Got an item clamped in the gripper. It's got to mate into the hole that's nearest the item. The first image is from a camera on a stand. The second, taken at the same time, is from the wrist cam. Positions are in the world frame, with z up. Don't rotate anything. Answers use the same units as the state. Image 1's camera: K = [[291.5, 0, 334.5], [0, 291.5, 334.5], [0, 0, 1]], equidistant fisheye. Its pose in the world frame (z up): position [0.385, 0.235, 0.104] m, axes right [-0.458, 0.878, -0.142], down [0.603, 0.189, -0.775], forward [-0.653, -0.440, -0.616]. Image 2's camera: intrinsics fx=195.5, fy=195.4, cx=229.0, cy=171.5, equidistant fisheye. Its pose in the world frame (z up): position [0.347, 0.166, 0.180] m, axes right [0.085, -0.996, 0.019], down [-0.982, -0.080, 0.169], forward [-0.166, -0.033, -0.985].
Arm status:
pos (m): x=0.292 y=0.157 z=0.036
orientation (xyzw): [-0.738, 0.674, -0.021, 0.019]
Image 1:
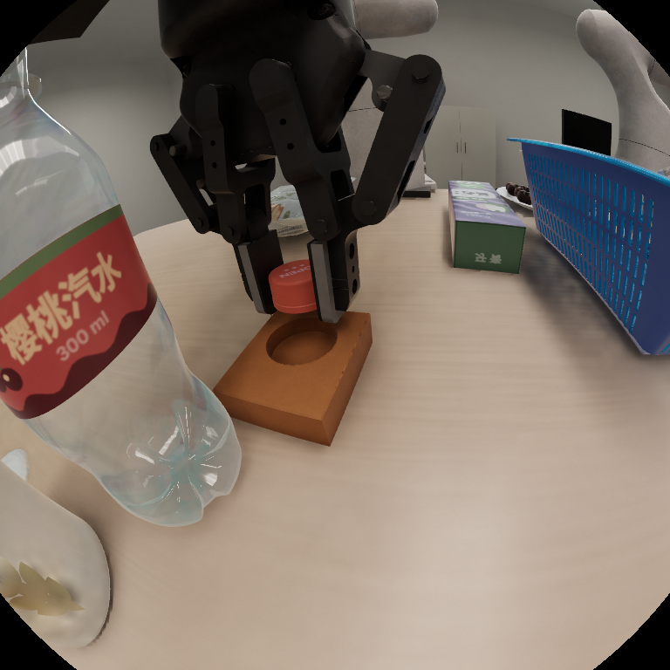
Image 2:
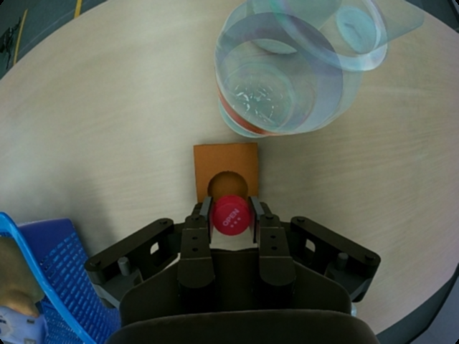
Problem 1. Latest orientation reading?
[-0.738, 0.674, -0.021, 0.019]
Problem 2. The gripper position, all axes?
x=0.292 y=0.157 z=0.036
